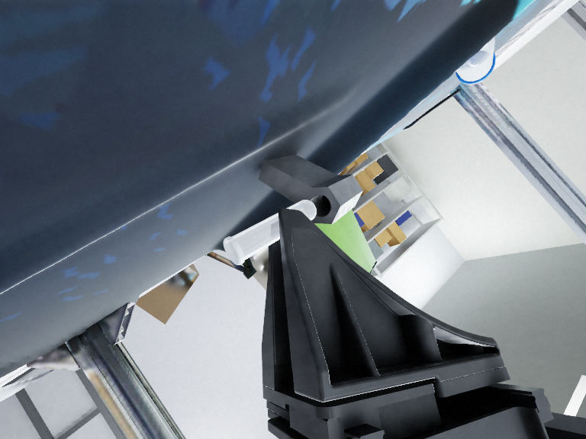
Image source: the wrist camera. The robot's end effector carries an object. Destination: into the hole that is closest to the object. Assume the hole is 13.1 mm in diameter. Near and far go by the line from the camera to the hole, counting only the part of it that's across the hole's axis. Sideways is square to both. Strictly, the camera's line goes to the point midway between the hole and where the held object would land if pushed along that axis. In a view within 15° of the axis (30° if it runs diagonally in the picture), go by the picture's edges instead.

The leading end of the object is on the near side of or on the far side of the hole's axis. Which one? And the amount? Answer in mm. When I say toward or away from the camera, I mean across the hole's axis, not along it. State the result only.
4 mm to the far side

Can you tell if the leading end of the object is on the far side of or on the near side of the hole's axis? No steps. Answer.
Far side

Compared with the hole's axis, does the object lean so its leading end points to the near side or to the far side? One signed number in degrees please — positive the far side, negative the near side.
-19

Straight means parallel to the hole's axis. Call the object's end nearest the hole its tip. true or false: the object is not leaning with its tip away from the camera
true
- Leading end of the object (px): (312, 207)
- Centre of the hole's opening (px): (320, 205)
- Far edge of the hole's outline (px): (311, 210)
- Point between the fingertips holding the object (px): (285, 214)
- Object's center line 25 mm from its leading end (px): (279, 225)
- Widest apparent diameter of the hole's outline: 23 px
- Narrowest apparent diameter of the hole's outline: 20 px
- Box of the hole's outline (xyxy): [309, 194, 330, 216]
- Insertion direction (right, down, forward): [0.52, -0.30, 0.80]
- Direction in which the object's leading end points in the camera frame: [0.72, -0.41, 0.56]
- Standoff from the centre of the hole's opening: 1 mm
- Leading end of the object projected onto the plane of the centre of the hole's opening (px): (313, 206)
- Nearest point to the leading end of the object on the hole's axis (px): (319, 206)
